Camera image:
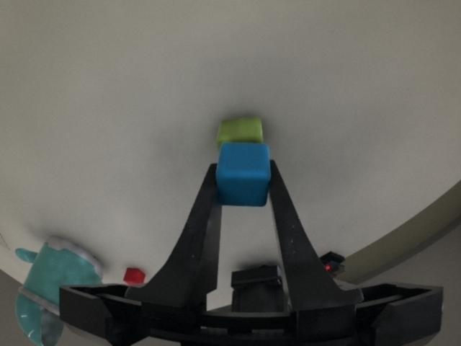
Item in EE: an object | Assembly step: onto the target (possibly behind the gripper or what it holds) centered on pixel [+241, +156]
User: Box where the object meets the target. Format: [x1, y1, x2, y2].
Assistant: [180, 90, 290, 200]
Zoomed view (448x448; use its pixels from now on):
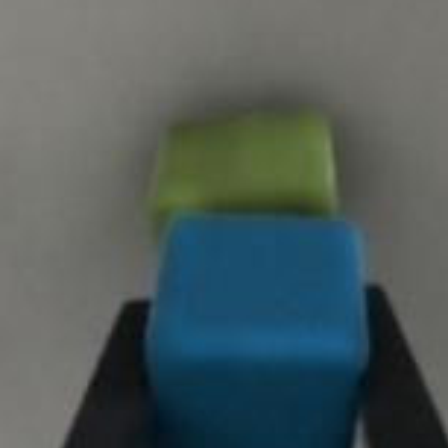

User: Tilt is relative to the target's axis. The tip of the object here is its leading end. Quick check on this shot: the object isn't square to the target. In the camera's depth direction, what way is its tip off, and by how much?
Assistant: Toward the camera, 4°

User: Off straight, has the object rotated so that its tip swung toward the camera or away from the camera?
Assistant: Toward the camera

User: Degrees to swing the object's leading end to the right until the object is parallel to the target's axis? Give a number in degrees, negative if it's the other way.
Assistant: 0

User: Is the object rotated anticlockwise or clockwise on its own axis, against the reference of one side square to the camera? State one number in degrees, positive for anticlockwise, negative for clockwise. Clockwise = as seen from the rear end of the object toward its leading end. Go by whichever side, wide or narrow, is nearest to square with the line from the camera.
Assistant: 1

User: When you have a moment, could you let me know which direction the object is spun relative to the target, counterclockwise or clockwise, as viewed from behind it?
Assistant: Clockwise

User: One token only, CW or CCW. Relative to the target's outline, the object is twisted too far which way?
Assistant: CW

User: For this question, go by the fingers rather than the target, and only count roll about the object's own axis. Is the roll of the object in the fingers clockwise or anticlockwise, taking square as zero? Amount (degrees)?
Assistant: 7° clockwise

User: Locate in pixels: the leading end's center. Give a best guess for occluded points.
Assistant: (261, 280)

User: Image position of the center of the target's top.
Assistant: (248, 272)

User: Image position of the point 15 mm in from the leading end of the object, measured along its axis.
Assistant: (258, 354)

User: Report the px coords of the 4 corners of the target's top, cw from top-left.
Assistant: (146, 209), (329, 191), (342, 330), (178, 343)

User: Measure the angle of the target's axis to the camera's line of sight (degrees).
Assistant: 37

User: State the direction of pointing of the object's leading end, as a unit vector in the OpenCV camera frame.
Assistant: [0.07, -0.70, 0.71]

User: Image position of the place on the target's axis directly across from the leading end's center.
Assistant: (248, 277)

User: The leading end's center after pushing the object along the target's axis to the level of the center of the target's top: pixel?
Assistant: (261, 275)
